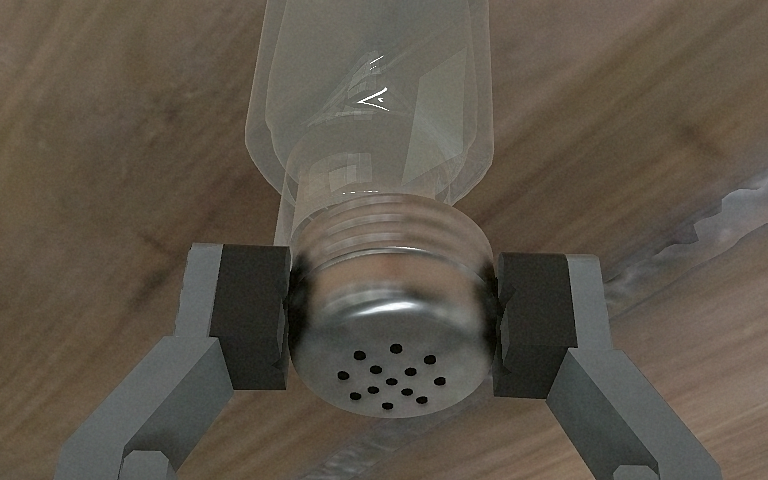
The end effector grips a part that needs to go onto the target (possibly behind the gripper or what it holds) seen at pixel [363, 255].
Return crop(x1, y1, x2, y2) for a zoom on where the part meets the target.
crop(190, 40, 630, 480)
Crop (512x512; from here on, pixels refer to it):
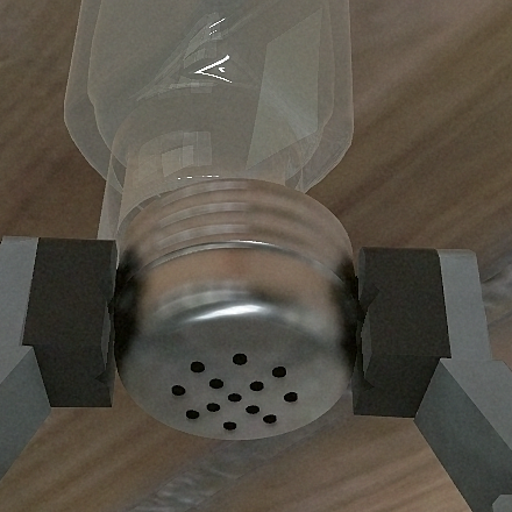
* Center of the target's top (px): (201, 251)
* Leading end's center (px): (235, 264)
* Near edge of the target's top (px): (203, 173)
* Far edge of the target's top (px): (199, 318)
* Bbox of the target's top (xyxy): [97, 174, 303, 317]
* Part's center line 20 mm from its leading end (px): (234, 381)
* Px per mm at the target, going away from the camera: 4.8
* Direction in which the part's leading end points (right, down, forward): [0.01, -0.71, 0.70]
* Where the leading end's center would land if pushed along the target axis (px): (236, 241)
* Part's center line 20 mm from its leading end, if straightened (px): (232, 381)
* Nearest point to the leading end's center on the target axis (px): (199, 274)

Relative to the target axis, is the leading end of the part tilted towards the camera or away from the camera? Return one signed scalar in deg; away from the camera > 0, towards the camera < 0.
0

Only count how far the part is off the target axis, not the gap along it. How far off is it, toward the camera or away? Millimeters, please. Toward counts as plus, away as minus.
+2.4 mm

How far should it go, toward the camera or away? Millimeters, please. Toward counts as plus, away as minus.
-2.4 mm
